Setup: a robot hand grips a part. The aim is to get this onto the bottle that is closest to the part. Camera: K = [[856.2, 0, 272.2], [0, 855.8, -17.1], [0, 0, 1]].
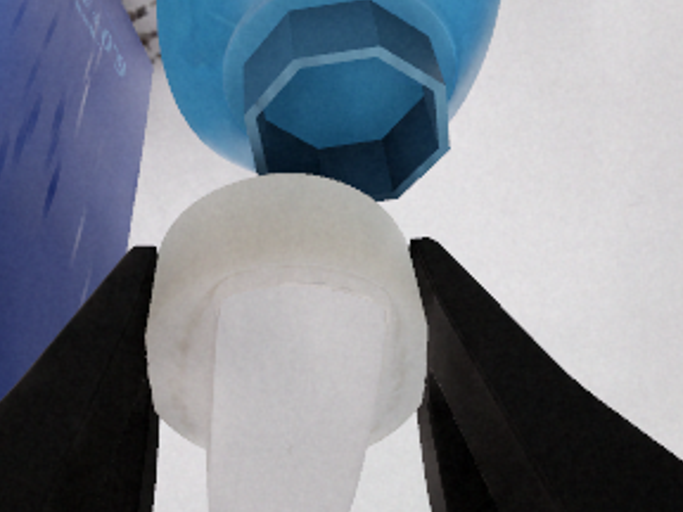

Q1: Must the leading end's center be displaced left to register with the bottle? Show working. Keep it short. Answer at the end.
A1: Leading end at (283, 274), bottle at (349, 133)
Gap along the axis ≈ 9.0 mm
Pushed straight on, it lands at (280, 220)
Its miss has a component of 77.8 px left
Scale that way ≈ 7.79 px/mm
Offset = 77.8 / 7.79 = 10.0 mm
Answer: No
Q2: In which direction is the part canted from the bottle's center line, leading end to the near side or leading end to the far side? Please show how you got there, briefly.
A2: If it were straight, the part would be seen about 49° from end-on
It's seen about 45° from end-on
Its rear end leans 49 - 45 = 4° to the near side, so its leading end points to the far side
Answer: Far side
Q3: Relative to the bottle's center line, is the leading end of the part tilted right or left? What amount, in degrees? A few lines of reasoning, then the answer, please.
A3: Leading end at (283, 274)
20 mm back along its center line: (289, 419)
If it were straight, that would be at (291, 428)
The difference has a component of 1.2 px left
At about 9.69 px/mm, that's 1.2 / 9.69 = 0.1 mm
Its rear end leans asin(0.1 / 20) = 0° that way
Answer: 0°
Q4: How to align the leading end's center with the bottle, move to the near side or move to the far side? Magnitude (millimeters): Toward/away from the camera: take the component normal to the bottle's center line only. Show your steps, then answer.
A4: Leading end at (283, 274), bottle at (349, 133)
Gap along the axis ≈ 9.0 mm
Pushed straight on, it lands at (280, 220)
Its miss has a component of 80.0 px to the far side
Scale that way ≈ 5.81 px/mm
Offset = 80.0 / 5.81 = 13.8 mm
Answer: Near side, 13.8 mm
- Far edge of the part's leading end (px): (295, 364)
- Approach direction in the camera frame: [-0.03, -0.50, 0.86]
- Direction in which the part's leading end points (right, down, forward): [-0.02, -0.44, 0.90]
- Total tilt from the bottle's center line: 4°
